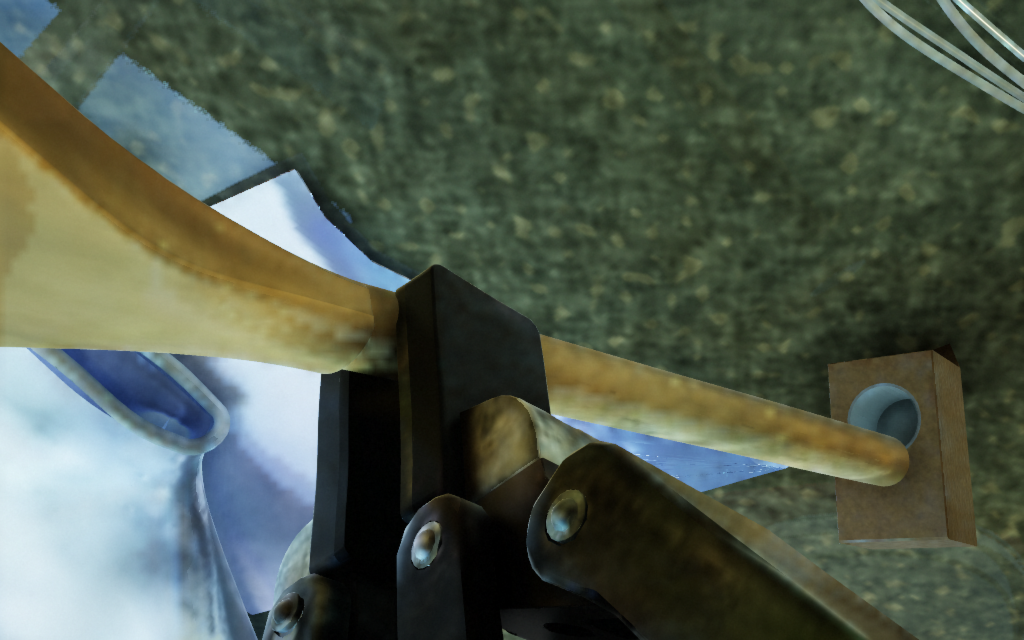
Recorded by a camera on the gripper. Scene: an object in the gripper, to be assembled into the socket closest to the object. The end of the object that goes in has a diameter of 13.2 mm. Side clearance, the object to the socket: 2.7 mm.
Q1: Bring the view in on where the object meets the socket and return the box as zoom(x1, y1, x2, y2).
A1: zoom(730, 360, 990, 620)
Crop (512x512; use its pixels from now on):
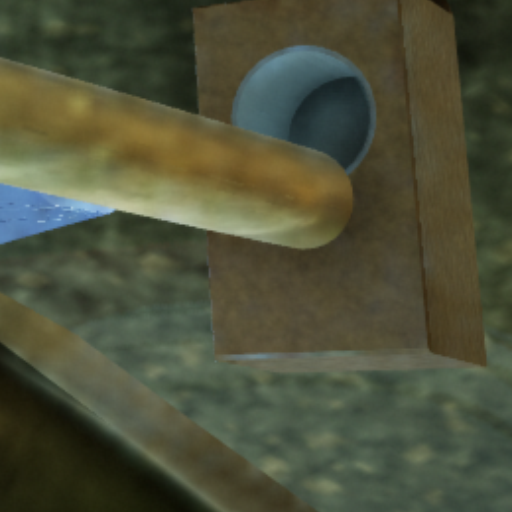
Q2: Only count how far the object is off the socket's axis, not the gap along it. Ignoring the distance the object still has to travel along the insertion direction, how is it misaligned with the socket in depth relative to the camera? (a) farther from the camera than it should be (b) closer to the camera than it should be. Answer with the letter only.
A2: b
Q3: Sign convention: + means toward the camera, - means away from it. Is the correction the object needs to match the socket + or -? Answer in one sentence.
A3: The correction is -.
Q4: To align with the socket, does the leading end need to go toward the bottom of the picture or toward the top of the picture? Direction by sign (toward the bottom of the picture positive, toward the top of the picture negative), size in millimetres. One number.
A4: -9.9
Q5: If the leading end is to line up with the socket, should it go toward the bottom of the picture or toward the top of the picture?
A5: up
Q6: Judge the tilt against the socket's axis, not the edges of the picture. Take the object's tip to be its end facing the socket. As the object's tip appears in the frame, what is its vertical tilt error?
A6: Tip tilted up
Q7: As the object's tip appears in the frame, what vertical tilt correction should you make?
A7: Tip tilted down
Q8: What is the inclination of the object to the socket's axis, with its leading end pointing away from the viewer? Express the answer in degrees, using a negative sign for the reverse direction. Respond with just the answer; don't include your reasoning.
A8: -1
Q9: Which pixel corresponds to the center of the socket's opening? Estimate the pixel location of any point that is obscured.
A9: (302, 117)
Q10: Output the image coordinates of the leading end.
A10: (307, 199)
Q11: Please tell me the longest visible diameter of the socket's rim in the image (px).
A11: 135
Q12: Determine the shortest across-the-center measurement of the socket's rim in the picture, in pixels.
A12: 131
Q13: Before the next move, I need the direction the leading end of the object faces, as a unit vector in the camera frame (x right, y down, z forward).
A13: [0.64, 0.21, 0.74]
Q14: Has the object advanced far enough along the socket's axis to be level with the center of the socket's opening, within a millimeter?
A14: no
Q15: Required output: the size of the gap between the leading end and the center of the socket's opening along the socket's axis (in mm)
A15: 11.2
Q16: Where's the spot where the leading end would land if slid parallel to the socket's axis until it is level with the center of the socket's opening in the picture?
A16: (337, 210)
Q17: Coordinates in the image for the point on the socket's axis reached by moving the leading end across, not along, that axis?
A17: (272, 104)
